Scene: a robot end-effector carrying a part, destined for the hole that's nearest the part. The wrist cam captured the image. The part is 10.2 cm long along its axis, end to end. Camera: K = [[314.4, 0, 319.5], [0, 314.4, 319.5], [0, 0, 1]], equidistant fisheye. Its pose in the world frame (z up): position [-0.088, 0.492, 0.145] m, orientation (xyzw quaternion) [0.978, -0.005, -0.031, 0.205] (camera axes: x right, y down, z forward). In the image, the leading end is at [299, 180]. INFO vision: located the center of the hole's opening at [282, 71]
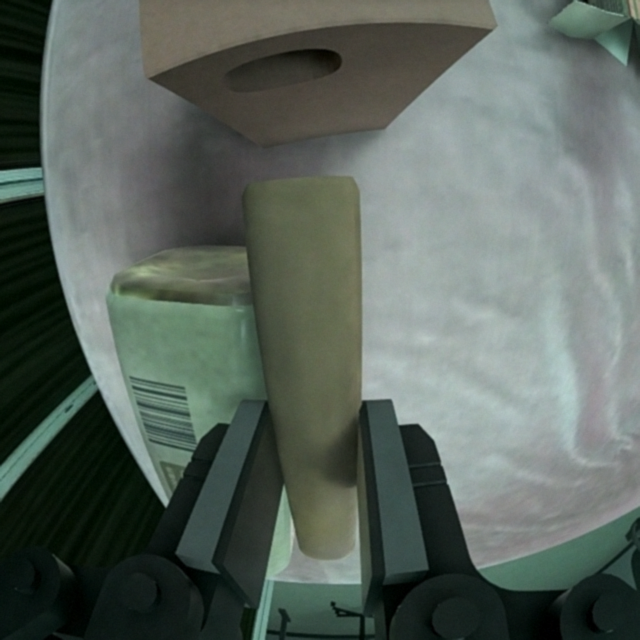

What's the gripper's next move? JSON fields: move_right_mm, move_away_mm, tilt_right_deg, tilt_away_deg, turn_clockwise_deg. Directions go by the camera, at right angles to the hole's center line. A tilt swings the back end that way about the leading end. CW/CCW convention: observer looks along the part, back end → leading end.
{"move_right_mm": 0.5, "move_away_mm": 0.2, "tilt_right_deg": 7, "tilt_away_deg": 0, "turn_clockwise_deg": 0}
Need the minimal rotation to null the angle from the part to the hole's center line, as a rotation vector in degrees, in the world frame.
[1, 0, 7]
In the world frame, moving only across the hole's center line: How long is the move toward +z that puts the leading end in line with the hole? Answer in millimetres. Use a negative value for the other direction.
-0.2
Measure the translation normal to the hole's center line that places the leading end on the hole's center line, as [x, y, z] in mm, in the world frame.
[0.5, 0.1, -0.2]
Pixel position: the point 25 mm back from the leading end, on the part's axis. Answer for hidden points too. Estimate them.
[310, 330]
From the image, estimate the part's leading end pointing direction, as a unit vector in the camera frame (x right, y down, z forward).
[-0.05, -0.92, -0.38]
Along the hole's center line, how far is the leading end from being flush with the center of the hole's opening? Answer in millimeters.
18.4 mm
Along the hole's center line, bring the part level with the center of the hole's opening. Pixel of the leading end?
[279, 72]
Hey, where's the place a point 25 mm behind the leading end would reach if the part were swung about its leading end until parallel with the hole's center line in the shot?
[327, 328]
